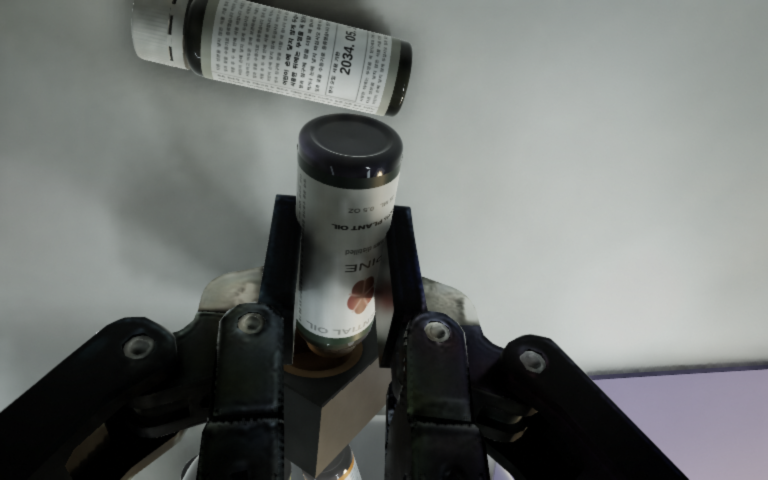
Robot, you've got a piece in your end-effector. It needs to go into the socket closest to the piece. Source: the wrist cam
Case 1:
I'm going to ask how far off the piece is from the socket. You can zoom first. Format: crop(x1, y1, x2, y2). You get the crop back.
crop(100, 20, 480, 400)
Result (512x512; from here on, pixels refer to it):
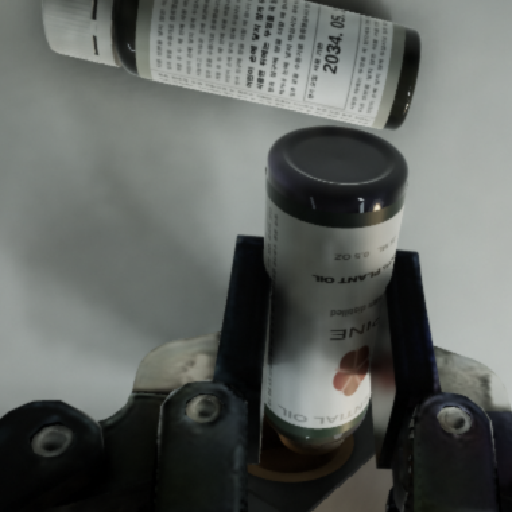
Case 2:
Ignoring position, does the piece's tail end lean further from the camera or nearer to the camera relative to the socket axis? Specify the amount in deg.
nearer, 14 degrees
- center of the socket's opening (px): [289, 437]
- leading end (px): [312, 426]
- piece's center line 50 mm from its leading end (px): [330, 252]
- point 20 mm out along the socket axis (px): [295, 363]
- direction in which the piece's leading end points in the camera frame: [-0.13, 0.76, 0.63]
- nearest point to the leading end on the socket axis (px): [290, 425]
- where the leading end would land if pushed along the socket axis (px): [311, 439]
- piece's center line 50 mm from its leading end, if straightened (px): [331, 222]
